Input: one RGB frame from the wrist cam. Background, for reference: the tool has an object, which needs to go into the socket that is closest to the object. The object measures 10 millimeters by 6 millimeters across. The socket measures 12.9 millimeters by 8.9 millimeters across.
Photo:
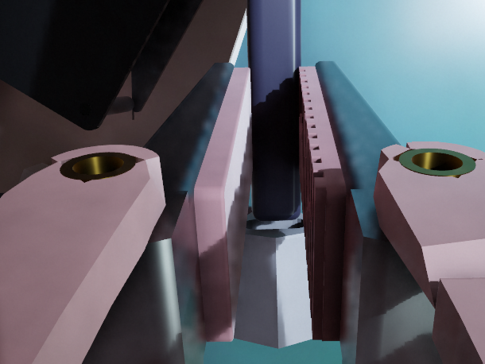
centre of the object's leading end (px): (276, 218)
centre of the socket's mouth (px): (275, 223)
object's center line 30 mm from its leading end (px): (274, 69)
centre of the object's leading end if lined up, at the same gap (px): (274, 216)
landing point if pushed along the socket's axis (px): (276, 226)
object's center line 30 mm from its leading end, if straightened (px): (272, 69)

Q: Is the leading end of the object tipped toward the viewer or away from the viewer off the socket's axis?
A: away

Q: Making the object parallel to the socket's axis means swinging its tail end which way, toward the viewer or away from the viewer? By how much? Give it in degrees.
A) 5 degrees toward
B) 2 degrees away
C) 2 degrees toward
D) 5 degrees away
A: D

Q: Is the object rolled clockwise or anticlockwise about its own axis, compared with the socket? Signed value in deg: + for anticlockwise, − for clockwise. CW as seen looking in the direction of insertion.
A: +5

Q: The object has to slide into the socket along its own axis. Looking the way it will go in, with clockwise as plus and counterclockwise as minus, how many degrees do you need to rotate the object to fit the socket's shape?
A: +5°

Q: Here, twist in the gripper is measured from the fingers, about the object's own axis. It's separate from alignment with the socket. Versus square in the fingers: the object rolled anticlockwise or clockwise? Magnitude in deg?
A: anticlockwise, 7 degrees
